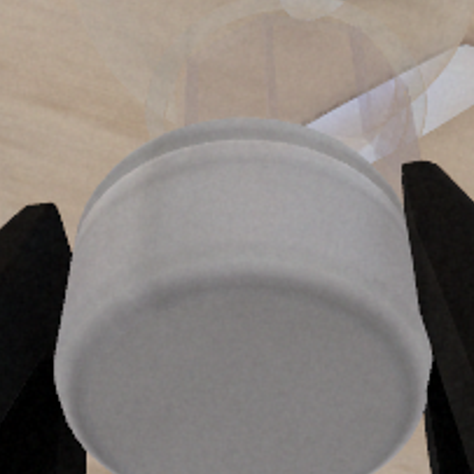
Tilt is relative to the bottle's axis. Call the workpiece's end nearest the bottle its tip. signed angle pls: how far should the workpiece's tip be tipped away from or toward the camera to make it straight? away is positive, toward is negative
-7°

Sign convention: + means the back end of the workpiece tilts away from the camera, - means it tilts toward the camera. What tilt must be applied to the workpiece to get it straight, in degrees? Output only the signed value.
+7

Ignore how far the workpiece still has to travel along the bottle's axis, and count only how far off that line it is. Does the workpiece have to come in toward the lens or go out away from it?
out

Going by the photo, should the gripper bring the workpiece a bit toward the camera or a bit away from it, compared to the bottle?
A bit away from the camera, 4 mm.

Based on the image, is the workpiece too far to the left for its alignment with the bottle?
Yes
